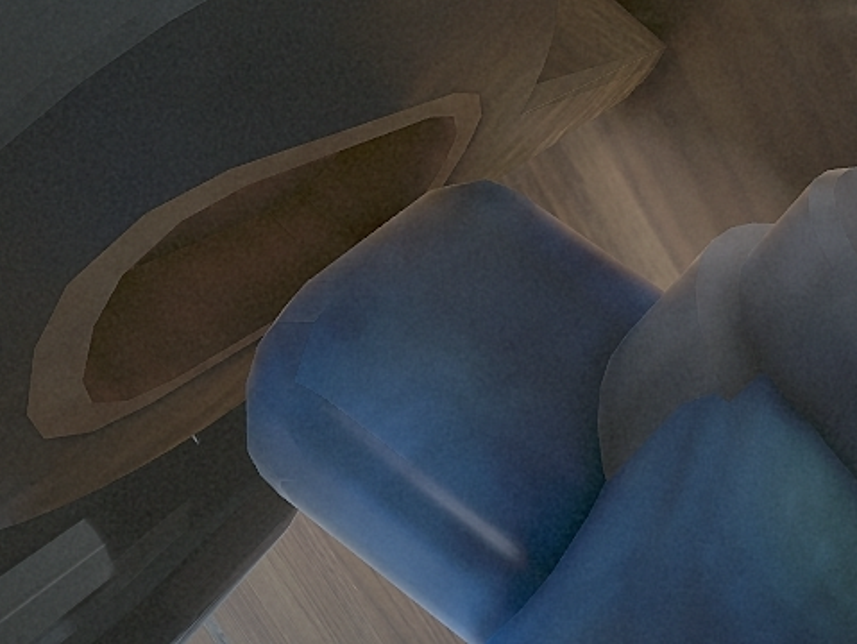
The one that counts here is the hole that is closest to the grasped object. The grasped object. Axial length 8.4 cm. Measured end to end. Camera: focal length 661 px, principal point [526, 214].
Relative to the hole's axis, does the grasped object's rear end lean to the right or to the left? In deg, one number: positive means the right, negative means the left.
+9

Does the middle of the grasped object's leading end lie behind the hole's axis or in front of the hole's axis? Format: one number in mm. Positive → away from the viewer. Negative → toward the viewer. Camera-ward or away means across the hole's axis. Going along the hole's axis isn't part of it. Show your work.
Leading end at [345, 274], hole at [303, 247]
Gap along the axis ≈ 3.7 mm
Pushed straight in, it lands at [319, 246]
Its miss has a component of 10.2 px away from the viewer
Scale that way ≈ 3.64 px/mm
Offset = 10.2 / 3.64 = 2.8 mm
Answer: +2.8
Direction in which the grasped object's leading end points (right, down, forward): [-0.82, -0.56, 0.12]
